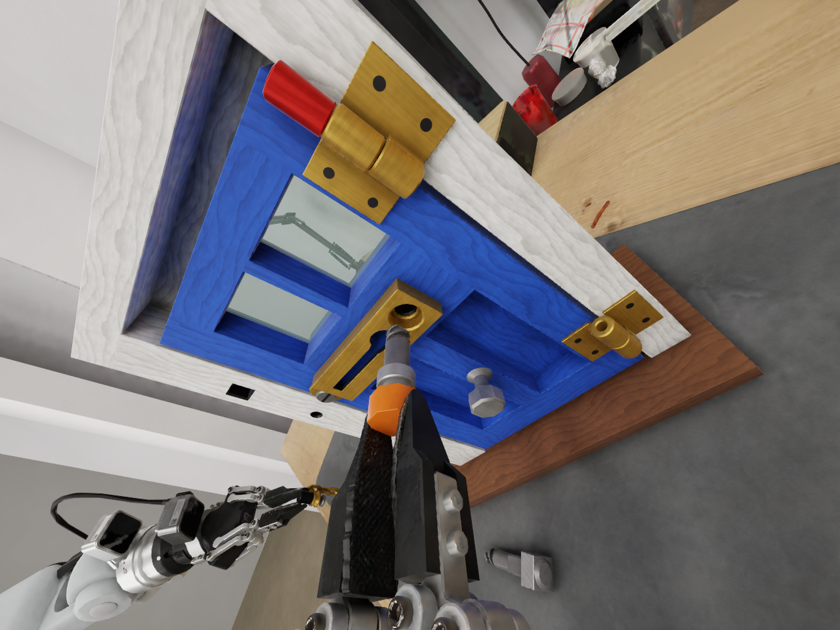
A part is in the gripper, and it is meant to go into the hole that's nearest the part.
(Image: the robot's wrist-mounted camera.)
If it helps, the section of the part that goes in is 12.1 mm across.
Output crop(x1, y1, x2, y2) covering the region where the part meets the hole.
crop(330, 260, 470, 400)
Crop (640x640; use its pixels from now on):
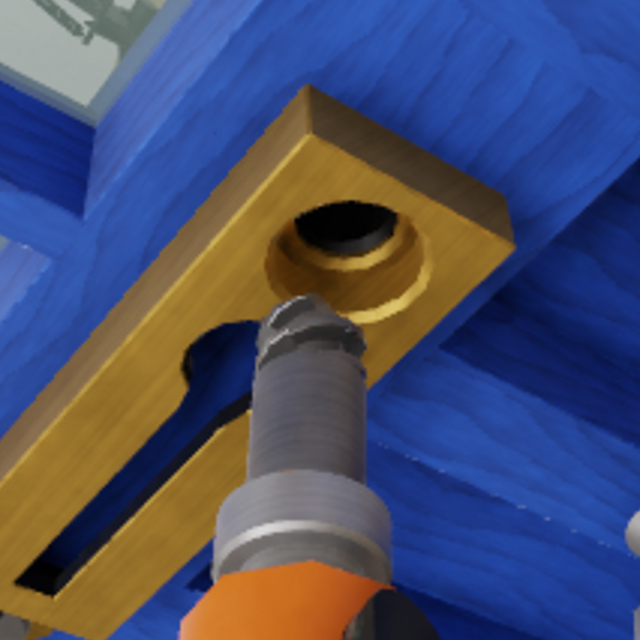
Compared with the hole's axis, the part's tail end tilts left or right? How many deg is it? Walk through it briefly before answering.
Leading end at [313, 298]
30 mm back along its center line: [305, 510]
If it were straight, that would be at [321, 507]
The difference has a component of 17.1 px left
At about 10.23 px/mm, that's 17.1 / 10.23 = 1.7 mm
Its tail end leans asin(1.7 / 30) = 3° that way, so its leading end points right
So: Left, 3°
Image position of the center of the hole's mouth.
[349, 262]
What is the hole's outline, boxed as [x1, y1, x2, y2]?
[273, 204, 424, 316]
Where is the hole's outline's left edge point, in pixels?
[272, 266]
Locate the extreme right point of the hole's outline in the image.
[425, 258]
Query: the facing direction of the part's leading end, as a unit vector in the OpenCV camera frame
[-0.02, -0.68, 0.74]
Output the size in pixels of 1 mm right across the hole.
8.6
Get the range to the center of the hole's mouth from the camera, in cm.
17.1 cm
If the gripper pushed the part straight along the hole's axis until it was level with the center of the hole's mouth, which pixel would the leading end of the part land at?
[312, 259]
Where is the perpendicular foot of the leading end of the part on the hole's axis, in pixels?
[351, 300]
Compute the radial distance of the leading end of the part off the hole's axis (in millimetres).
4.4 mm
